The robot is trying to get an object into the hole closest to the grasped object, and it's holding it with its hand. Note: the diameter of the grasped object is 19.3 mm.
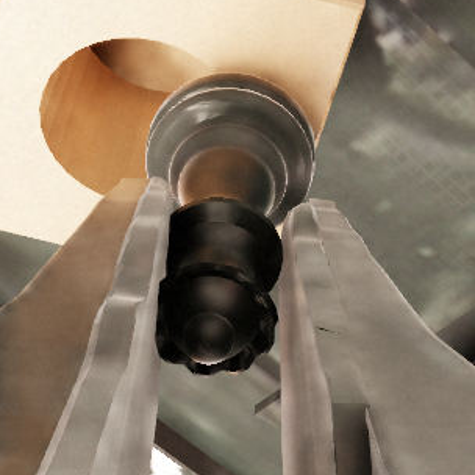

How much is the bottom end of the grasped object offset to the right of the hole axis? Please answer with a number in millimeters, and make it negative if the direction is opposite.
10.9

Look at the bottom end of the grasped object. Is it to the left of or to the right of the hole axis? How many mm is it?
Right, 10.9 mm

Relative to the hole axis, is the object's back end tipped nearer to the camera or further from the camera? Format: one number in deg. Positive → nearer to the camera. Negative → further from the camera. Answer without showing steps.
10

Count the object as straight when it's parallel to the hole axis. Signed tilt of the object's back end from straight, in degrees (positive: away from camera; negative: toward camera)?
-10°

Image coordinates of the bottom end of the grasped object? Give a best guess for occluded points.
(231, 148)

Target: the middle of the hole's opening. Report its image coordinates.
(139, 124)

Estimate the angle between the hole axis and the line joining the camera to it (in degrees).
35°

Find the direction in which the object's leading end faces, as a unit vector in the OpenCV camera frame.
[0.03, -0.46, 0.89]

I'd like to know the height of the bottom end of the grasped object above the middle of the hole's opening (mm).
2.7 mm

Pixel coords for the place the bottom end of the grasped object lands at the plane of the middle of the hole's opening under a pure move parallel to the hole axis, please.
(233, 134)
